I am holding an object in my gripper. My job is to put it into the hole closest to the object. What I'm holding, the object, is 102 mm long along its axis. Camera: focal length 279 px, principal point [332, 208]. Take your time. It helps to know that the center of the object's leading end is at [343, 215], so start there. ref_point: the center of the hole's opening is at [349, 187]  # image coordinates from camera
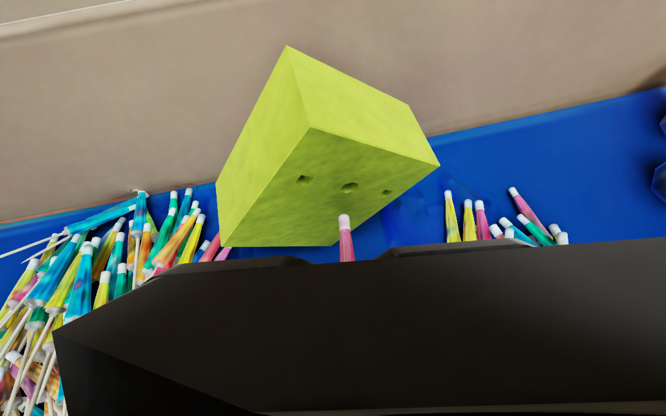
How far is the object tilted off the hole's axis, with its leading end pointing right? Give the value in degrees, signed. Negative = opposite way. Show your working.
Leading end at [343, 215]
20 mm back along its center line: [347, 255]
If it were straight, that would be at [356, 255]
The difference has a component of 8.4 px left
At about 2.31 px/mm, that's 8.4 / 2.31 = 3.6 mm
Its rear end leans asin(3.6 / 20) = 10° that way, so its leading end points right
Answer: 10
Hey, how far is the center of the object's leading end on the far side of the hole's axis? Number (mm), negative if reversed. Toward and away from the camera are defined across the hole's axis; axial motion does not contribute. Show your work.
Leading end at [343, 215], hole at [349, 187]
Gap along the axis ≈ 15.5 mm
Pushed straight in, it lands at [334, 187]
Its miss has a component of 4.5 px towards the camera
Scale that way ≈ 0.98 px/mm
Offset = 4.5 / 0.98 = 4.6 mm
Answer: -4.6
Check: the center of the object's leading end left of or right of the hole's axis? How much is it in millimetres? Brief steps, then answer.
Leading end at [343, 215], hole at [349, 187]
Gap along the axis ≈ 15.5 mm
Pushed straight in, it lands at [334, 187]
Its miss has a component of 13.7 px left
Scale that way ≈ 2.01 px/mm
Offset = 13.7 / 2.01 = 6.8 mm
Answer: left, 6.8 mm
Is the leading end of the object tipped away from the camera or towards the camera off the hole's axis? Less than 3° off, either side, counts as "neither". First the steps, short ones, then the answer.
Leading end at [343, 215]
20 mm back along its center line: [347, 255]
If it were straight, that would be at [356, 255]
The difference has a component of 1.5 px towards the camera
At about 0.64 px/mm, that's 1.5 / 0.64 = 2.3 mm
Its rear end leans asin(2.3 / 20) = 7° that way, so its leading end points away from the camera
Answer: away
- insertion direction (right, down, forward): [-0.26, -0.86, 0.44]
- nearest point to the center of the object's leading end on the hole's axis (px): [358, 214]
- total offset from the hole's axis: 8.2 mm
